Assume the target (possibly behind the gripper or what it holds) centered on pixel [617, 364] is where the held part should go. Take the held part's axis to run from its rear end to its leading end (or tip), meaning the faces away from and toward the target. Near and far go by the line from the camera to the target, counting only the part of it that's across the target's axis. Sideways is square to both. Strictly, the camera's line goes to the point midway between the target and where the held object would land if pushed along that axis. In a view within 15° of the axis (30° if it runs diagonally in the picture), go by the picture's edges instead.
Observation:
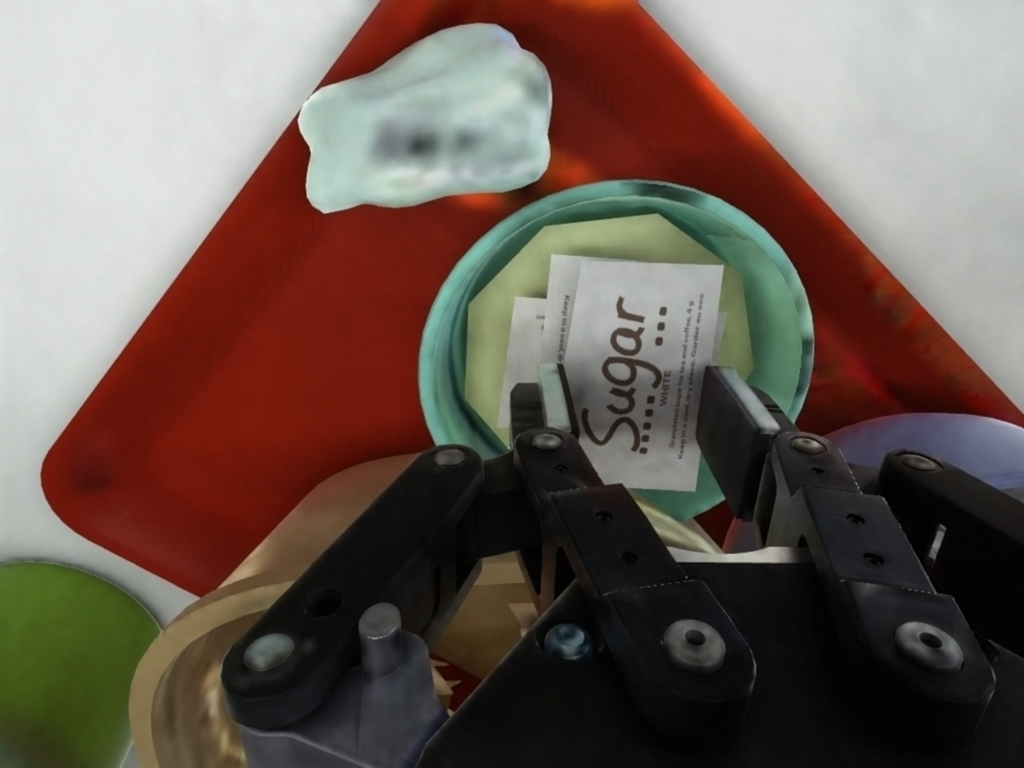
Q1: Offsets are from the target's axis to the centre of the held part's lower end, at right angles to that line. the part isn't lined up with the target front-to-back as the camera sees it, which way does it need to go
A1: back, away from the camera

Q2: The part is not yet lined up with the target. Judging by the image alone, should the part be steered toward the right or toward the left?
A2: Toward the left
